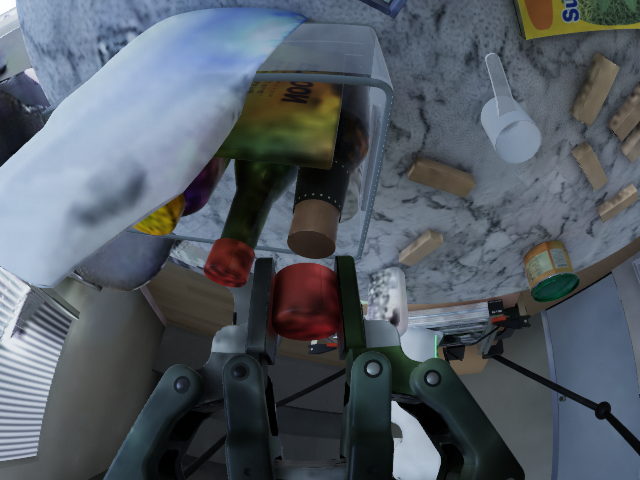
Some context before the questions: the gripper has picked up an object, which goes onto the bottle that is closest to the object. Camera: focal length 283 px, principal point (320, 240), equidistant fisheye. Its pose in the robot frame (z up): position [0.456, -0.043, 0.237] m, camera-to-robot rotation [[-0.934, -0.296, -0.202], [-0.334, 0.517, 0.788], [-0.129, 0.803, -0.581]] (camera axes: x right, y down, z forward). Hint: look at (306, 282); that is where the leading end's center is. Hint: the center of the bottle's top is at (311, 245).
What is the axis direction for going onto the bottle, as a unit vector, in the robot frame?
[0.00, 0.00, -1.00]
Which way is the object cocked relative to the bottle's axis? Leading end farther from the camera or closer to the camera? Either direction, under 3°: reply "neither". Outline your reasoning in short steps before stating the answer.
If it were straight, the object would be seen about 63° from end-on
It's seen about 55° from end-on
Its tail end leans 63 - 55 = 8° closer to the camera, so its leading end points farther from the camera
Answer: Farther
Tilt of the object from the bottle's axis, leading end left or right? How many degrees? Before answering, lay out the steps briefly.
Leading end at (306, 282)
20 mm back along its center line: (306, 327)
If it were straight, that would be at (297, 330)
The difference has a component of 8.1 px right
At about 2.77 px/mm, that's 8.1 / 2.77 = 2.9 mm
Its tail end leans asin(2.9 / 20) = 8° that way, so its leading end points left
Answer: Left, 8°
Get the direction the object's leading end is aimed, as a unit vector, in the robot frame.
[0.11, 0.18, -0.98]
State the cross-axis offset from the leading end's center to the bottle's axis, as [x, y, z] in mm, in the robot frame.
[0.6, 0.1, 0.0]
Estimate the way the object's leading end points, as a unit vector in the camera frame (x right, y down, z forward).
[-0.04, -0.73, 0.69]
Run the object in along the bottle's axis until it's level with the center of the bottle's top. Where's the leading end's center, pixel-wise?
(312, 246)
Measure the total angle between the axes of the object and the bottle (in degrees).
12°
